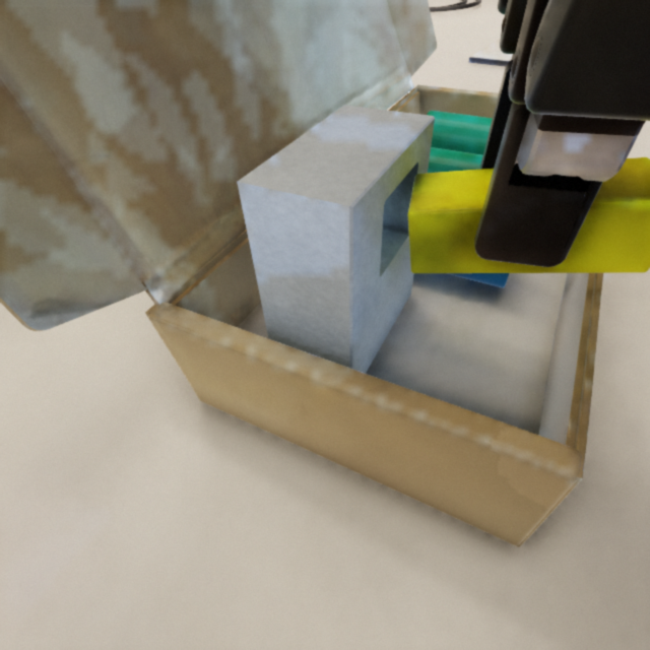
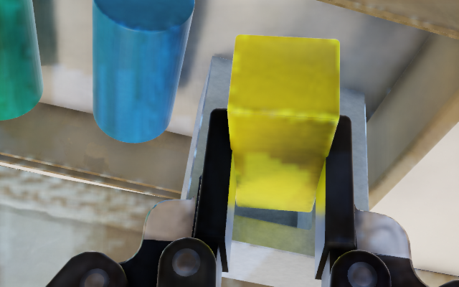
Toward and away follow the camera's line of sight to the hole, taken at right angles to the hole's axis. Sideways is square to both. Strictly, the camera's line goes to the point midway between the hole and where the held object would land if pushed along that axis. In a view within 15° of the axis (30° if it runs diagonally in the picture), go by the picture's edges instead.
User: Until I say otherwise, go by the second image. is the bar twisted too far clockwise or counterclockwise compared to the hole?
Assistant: counterclockwise
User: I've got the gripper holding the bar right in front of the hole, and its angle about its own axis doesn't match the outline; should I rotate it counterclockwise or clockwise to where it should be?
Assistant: Rotate it 2° clockwise.
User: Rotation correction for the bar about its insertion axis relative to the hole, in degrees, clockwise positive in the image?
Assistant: +2
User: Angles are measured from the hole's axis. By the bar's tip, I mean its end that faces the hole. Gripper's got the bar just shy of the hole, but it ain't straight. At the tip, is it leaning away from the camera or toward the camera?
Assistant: Away
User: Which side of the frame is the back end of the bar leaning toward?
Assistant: Left
